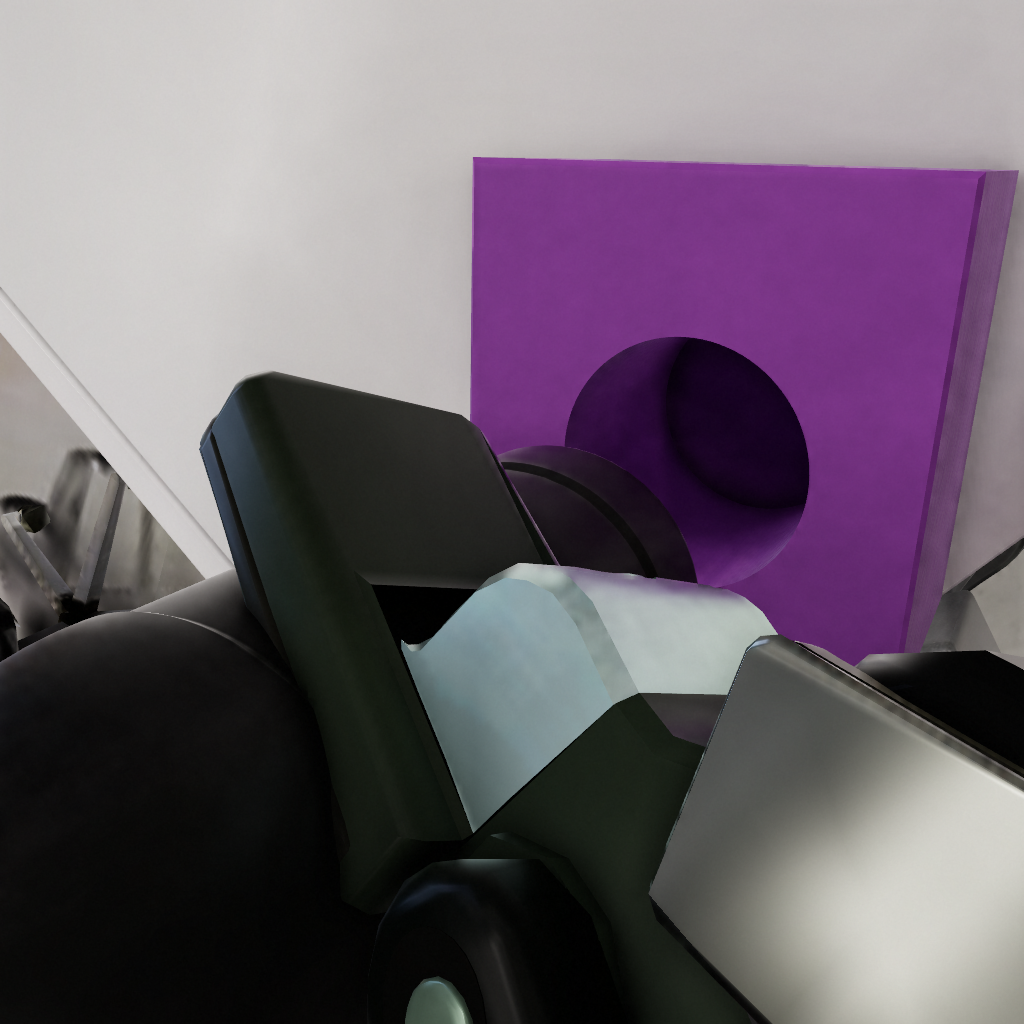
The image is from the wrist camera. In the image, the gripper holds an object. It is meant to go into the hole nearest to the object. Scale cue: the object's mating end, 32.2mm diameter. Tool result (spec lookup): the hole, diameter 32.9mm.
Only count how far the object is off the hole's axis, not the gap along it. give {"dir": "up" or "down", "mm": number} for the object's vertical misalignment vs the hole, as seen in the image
{"dir": "down", "mm": 8}
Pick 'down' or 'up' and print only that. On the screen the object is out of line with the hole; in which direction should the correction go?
up
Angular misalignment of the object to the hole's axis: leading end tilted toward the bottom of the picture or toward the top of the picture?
Down
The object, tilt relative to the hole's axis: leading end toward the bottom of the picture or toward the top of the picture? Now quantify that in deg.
Down, 3°
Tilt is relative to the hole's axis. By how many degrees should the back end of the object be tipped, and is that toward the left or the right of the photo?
3°, toward the left.
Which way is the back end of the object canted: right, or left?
It's canted right.
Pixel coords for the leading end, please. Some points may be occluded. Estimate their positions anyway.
(564, 584)
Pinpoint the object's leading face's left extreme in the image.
(440, 560)
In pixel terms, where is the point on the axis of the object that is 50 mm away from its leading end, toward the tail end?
(270, 802)
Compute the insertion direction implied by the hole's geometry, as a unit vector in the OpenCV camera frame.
[0.49, -0.28, 0.83]
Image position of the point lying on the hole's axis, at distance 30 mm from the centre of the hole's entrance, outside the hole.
(576, 538)
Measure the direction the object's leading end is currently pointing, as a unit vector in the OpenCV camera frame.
[0.44, -0.23, 0.87]
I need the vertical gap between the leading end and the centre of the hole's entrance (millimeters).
25 mm
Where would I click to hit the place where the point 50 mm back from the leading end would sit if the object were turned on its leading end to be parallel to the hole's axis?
(244, 829)
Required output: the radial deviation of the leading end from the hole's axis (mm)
8 mm
